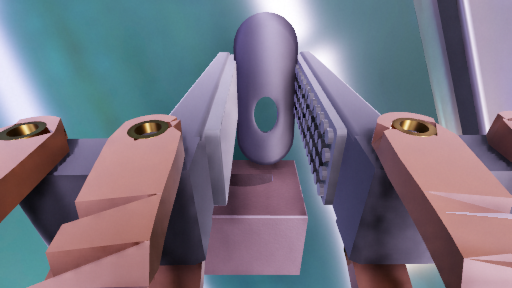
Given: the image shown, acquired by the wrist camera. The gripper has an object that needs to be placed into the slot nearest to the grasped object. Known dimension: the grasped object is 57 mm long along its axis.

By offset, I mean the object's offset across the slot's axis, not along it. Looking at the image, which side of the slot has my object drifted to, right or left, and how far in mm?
Right, 9.2 mm
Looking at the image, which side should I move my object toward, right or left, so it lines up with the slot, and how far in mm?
Left, 9.2 mm
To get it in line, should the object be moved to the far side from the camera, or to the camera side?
To the camera side, 4.5 mm.
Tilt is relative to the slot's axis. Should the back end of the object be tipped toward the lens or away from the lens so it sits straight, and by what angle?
Toward the lens, 10.6°
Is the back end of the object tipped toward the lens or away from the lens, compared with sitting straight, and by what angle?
Away from the lens, 10.6°
